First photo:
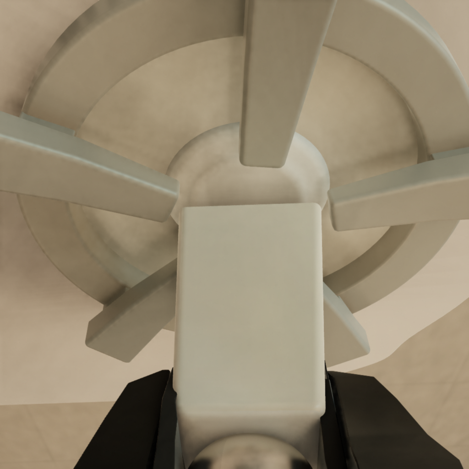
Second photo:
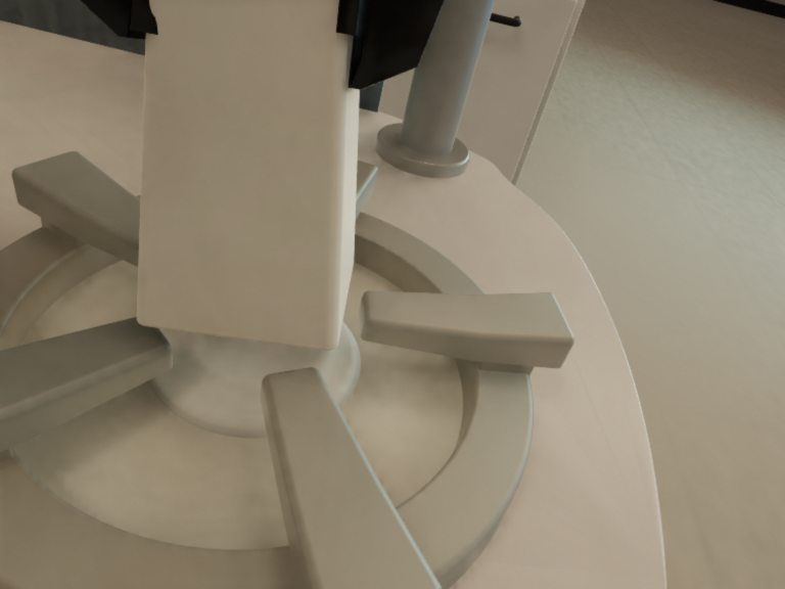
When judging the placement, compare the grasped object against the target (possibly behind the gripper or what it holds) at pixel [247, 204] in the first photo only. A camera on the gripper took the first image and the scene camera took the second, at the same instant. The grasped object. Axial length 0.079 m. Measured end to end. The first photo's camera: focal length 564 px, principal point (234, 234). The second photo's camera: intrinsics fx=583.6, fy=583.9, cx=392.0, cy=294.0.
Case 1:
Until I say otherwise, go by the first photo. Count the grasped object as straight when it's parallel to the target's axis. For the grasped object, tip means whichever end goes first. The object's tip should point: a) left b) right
a
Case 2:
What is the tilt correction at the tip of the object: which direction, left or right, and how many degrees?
Left, 3°
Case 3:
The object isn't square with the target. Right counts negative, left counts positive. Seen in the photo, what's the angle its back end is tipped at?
3°
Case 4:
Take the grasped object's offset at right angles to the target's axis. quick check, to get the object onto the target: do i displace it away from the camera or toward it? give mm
toward the camera, 4.6 mm
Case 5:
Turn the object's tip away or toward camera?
toward
